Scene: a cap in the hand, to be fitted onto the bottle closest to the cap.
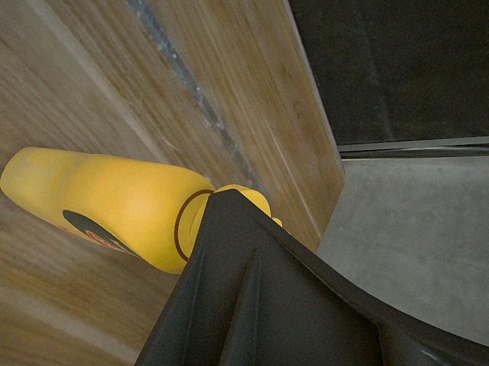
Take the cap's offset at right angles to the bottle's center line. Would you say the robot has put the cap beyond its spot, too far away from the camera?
No

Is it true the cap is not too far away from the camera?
Yes

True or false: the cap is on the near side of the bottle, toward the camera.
True

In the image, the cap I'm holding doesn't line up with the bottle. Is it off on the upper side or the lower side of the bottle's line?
upper

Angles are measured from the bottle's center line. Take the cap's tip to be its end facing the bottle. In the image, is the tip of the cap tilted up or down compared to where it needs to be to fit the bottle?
up

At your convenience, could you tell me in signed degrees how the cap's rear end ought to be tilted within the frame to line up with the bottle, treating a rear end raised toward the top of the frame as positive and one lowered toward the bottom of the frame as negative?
+9°
